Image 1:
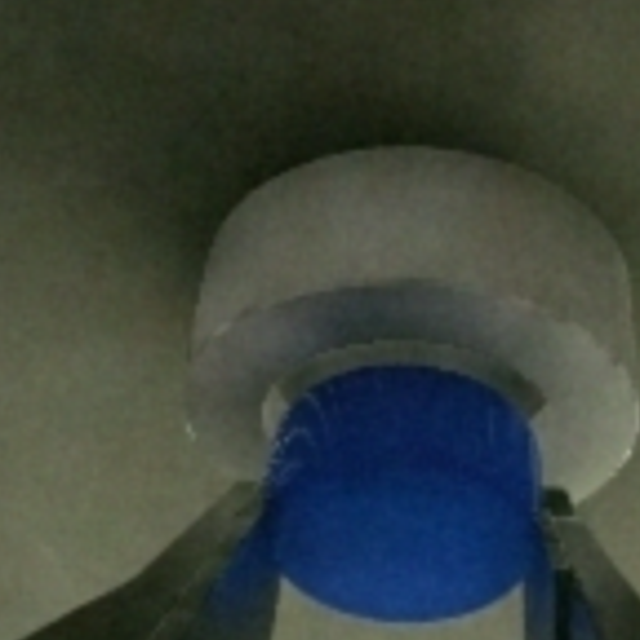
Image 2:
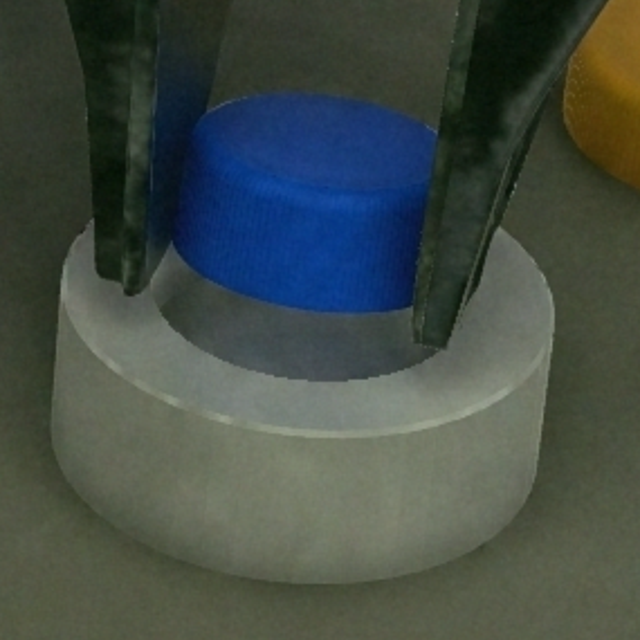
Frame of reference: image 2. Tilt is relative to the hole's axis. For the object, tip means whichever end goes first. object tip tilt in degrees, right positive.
-2

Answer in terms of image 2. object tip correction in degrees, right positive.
2

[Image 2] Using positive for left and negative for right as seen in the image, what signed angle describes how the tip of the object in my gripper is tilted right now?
2°

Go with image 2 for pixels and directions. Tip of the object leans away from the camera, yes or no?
No

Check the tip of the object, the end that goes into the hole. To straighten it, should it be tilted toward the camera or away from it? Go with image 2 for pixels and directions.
Away from it
